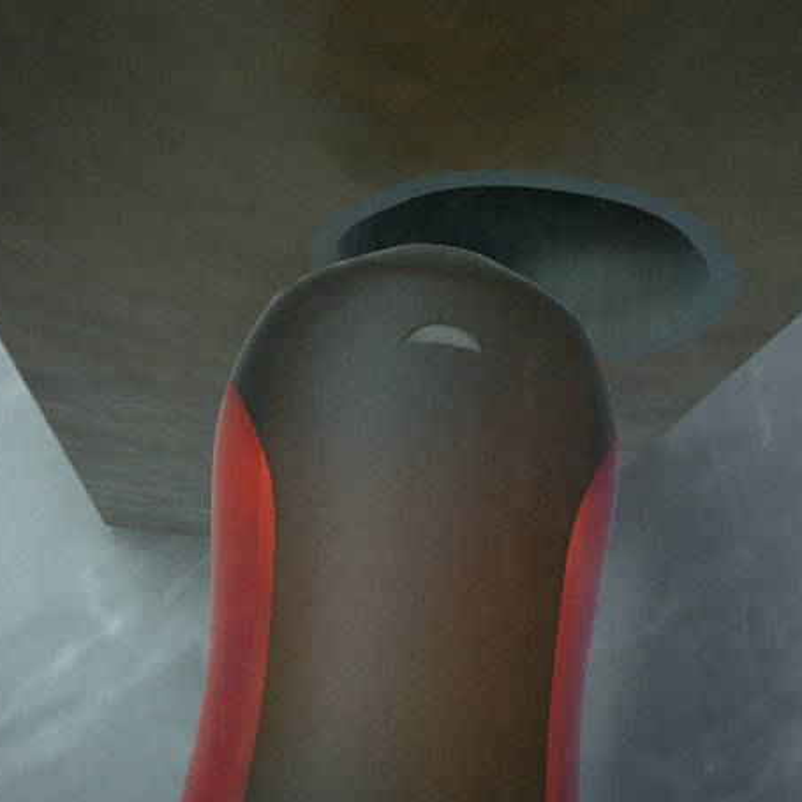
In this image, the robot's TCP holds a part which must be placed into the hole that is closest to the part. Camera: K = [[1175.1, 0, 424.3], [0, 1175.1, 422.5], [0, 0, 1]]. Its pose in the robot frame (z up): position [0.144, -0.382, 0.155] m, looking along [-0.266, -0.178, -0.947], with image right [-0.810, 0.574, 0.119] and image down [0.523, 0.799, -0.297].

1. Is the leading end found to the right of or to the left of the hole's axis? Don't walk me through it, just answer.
left
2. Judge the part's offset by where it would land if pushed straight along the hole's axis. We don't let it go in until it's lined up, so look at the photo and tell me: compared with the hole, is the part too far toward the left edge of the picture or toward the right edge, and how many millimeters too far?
Toward the left edge, 5 mm
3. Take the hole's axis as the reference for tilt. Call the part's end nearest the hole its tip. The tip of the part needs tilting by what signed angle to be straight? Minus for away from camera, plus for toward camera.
-5.8°
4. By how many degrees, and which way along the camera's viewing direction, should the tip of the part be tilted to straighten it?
5.8° away from the camera
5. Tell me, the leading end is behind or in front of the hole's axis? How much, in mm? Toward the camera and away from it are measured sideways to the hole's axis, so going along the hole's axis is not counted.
9 mm in front
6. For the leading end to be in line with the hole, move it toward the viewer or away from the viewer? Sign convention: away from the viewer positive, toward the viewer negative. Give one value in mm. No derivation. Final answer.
9
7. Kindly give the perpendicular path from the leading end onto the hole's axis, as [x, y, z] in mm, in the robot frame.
[-4.5, 3.9, -8.4]
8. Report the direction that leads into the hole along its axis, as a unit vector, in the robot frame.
[-0.65, -0.76, 0.00]
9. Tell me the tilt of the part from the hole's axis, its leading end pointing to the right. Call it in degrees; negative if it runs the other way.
0.5
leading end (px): (436, 273)
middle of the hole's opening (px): (521, 284)
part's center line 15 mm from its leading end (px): (405, 560)
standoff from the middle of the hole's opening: 4 mm
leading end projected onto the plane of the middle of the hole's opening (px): (443, 203)
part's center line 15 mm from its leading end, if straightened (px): (407, 555)
